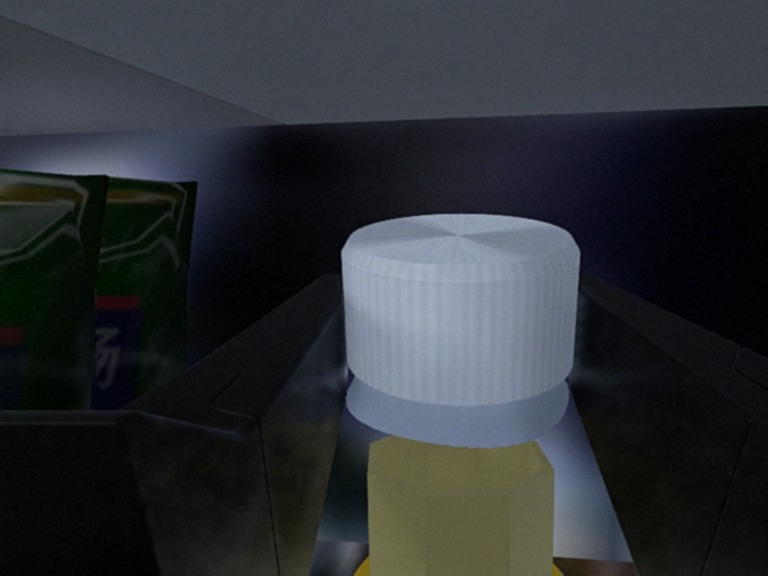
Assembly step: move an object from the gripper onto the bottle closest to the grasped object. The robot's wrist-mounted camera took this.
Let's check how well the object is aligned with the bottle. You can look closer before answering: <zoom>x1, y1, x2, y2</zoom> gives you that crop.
<zoom>220, 156, 640, 576</zoom>
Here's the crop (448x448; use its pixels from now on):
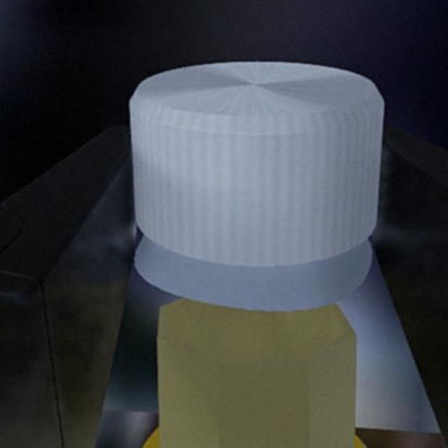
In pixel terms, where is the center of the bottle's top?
(253, 319)
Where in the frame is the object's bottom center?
(253, 247)
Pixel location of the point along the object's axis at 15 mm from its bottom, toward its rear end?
(253, 158)
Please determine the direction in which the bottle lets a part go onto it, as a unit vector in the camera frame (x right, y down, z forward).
[0.02, 0.99, 0.13]
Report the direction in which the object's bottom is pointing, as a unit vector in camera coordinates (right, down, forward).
[0.03, 0.95, 0.30]
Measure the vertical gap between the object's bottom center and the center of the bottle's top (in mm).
10.4 mm
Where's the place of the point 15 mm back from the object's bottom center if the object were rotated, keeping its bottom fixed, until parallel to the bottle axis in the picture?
(253, 153)
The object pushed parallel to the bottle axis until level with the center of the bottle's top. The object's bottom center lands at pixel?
(253, 310)
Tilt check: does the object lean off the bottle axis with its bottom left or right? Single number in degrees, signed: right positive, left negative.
0
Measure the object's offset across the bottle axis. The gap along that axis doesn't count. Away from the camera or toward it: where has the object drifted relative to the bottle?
Away from it
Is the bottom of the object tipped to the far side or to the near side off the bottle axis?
Far side
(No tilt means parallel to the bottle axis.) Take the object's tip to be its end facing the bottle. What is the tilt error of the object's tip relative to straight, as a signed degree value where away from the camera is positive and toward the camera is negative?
+10°
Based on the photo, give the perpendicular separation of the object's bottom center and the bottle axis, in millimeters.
3.6 mm
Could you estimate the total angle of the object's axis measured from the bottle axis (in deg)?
10°
